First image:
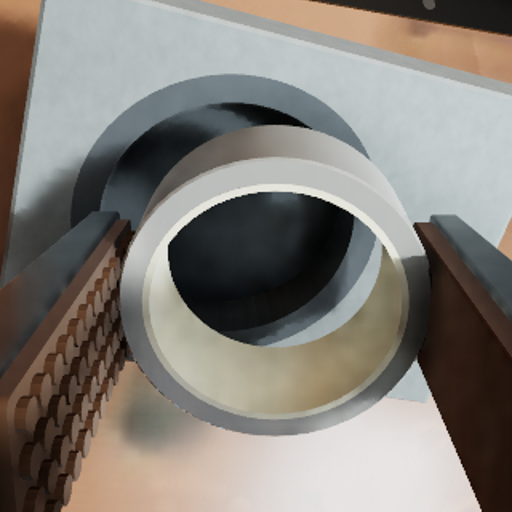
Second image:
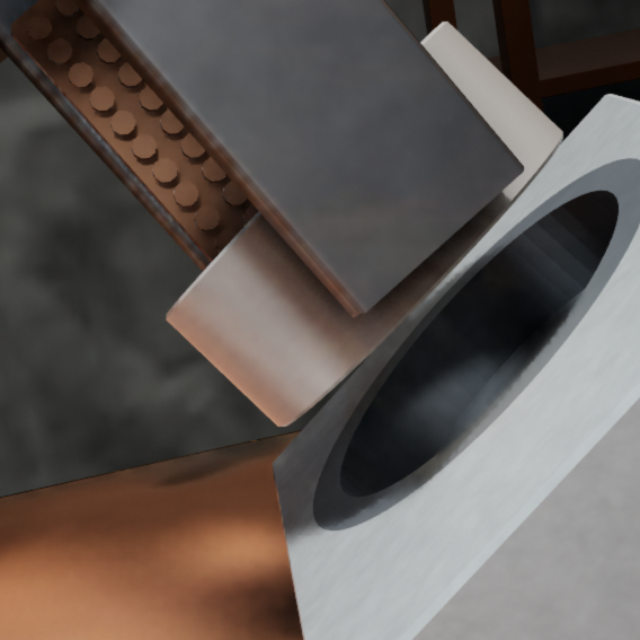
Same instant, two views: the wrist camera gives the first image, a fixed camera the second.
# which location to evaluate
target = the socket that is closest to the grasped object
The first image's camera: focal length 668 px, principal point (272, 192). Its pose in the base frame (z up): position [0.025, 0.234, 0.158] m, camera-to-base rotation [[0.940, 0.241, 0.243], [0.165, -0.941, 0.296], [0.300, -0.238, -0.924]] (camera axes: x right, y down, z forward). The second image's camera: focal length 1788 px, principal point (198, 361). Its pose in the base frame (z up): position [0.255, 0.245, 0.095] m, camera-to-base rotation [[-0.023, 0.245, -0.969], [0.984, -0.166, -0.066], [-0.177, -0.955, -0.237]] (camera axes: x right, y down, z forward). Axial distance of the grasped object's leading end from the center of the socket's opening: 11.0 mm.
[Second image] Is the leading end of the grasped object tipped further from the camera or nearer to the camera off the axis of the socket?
nearer
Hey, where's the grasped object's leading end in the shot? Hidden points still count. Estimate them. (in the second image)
(419, 282)
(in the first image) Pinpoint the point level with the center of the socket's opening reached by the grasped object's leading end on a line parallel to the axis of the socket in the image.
(266, 226)
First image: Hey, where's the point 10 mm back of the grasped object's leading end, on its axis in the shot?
(275, 282)
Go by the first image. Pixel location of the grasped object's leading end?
(274, 255)
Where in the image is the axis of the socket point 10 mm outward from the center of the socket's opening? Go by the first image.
(234, 252)
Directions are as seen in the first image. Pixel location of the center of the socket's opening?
(229, 225)
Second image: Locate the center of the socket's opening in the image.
(473, 341)
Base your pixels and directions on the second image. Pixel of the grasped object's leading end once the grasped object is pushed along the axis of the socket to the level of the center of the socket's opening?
(491, 344)
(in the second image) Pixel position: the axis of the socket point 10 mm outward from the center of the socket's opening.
(411, 287)
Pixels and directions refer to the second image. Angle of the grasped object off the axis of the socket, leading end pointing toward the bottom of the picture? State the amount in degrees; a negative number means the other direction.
2
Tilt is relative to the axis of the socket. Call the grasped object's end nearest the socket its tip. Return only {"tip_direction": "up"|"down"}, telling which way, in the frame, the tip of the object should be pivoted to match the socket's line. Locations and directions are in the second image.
{"tip_direction": "up"}
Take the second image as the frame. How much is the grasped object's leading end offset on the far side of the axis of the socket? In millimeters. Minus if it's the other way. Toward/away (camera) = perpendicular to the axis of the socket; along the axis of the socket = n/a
-7
